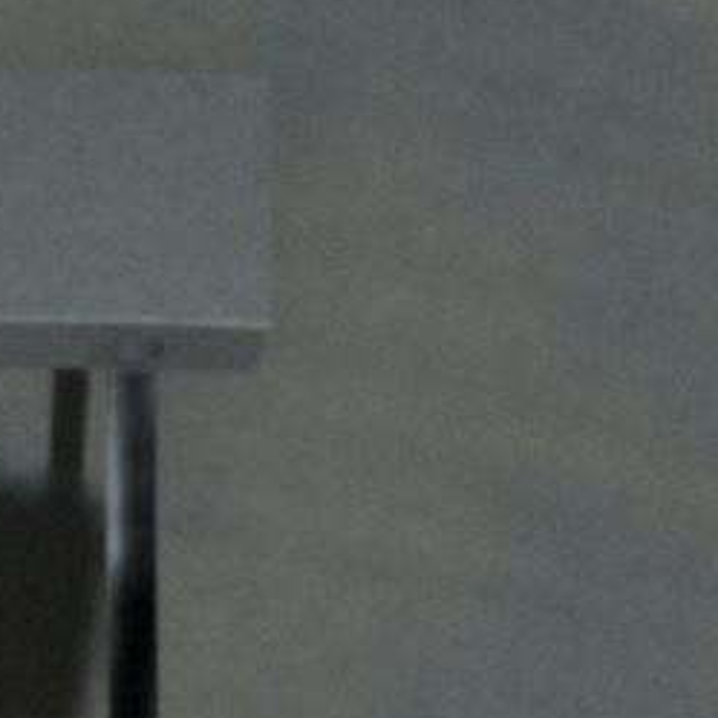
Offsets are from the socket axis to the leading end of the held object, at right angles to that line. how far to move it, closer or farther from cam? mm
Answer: closer, 2.1 mm

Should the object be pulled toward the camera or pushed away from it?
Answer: pulled

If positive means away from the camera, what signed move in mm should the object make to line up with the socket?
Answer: -2.1 mm

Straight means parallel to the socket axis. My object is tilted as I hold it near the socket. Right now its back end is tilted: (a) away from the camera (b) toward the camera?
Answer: a
